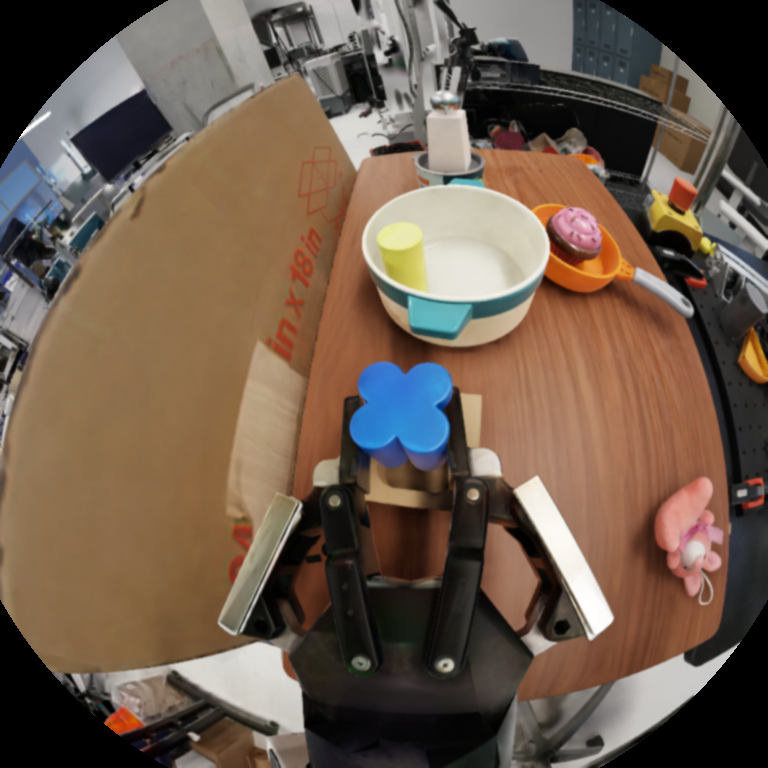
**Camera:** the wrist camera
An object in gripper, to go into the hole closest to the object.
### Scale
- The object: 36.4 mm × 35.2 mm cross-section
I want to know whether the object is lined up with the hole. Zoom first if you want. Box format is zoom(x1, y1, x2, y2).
zoom(310, 330, 520, 540)
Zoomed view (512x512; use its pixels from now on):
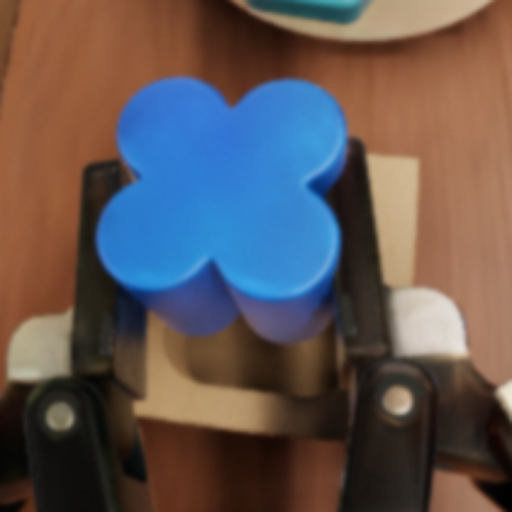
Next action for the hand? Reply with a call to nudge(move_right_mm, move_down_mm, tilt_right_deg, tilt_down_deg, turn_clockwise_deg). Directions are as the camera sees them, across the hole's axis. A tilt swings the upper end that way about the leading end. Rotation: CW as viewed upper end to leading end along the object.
nudge(2.5, 8.2, 0, 1, 2)
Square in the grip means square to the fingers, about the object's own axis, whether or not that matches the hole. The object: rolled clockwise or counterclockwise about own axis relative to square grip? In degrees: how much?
clockwise, 8.8 deg
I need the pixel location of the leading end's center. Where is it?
(249, 254)
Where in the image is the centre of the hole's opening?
(264, 298)
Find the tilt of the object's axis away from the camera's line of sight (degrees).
16.9 deg
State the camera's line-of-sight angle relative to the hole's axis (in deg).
12.1 deg
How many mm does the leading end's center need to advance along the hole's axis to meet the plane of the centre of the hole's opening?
Unclear from nearly end-on: roughly 0 to 11 mm. A side view would help.
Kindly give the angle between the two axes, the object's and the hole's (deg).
1.2 deg
